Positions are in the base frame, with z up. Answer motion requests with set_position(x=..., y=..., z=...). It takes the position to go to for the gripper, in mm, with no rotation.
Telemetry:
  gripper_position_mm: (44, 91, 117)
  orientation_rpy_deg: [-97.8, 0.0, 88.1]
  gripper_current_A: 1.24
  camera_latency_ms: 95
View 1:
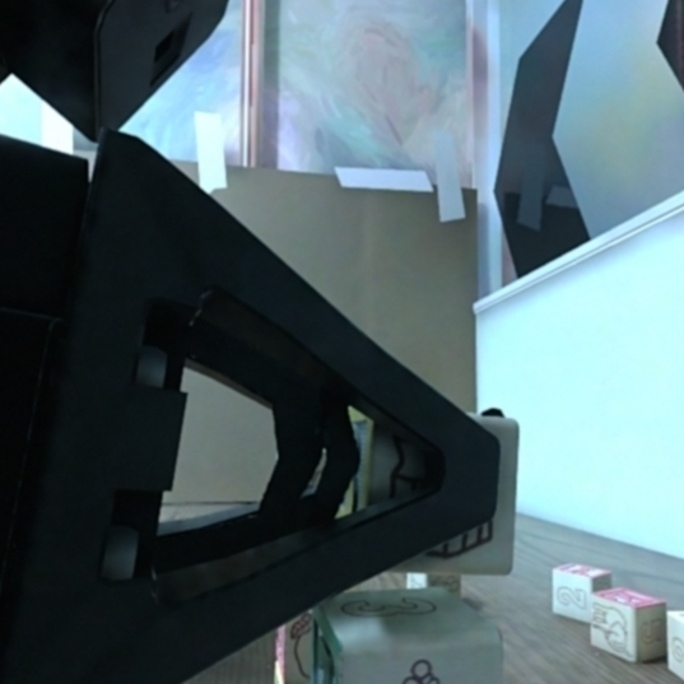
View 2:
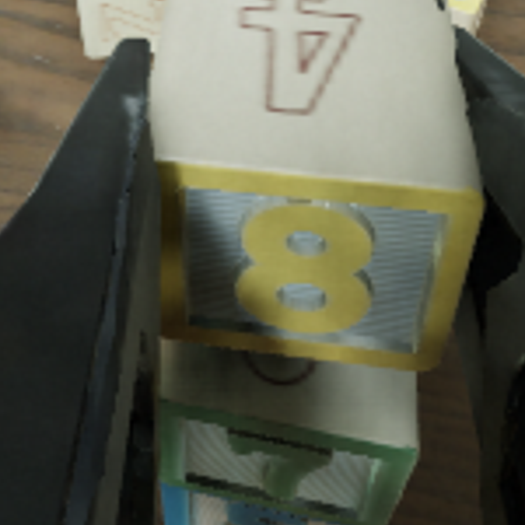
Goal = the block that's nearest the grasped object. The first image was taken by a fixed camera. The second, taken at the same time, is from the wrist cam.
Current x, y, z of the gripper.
(44, 91, 117)
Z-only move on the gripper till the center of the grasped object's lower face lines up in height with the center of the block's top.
set_position(x=44, y=91, z=108)
